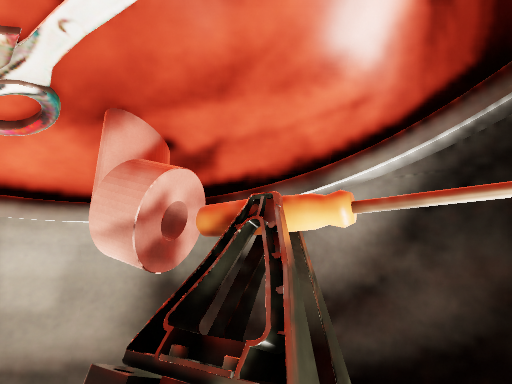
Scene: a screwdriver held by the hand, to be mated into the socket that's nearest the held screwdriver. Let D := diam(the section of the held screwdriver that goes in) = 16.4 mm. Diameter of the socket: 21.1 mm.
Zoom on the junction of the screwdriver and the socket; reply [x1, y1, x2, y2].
[140, 160, 260, 280]
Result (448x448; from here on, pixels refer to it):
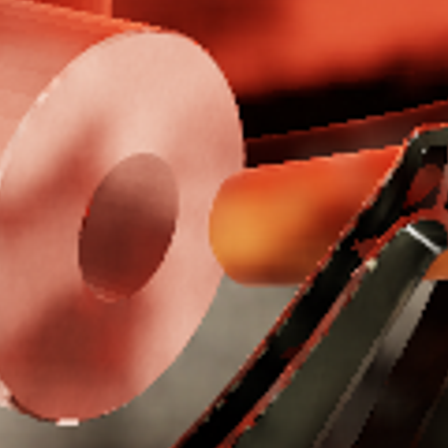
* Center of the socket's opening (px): (131, 227)
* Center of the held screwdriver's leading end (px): (227, 230)
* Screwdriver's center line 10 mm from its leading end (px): (285, 224)
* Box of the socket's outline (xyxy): [78, 153, 178, 301]
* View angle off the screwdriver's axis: 50 deg
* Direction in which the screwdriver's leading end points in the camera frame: [-0.86, 0.13, 0.49]
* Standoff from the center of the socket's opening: 1.29 cm
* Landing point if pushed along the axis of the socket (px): (151, 209)
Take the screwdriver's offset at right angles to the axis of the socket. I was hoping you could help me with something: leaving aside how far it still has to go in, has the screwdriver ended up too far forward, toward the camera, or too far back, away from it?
back
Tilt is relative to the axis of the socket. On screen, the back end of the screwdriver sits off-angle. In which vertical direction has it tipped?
Up
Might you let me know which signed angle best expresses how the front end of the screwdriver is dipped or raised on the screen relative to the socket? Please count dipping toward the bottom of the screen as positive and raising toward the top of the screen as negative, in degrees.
+16°
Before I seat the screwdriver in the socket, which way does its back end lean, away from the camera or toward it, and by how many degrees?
Toward the camera, by 11 degrees.
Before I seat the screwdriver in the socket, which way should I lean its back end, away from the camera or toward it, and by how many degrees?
Away from the camera, by 11 degrees.
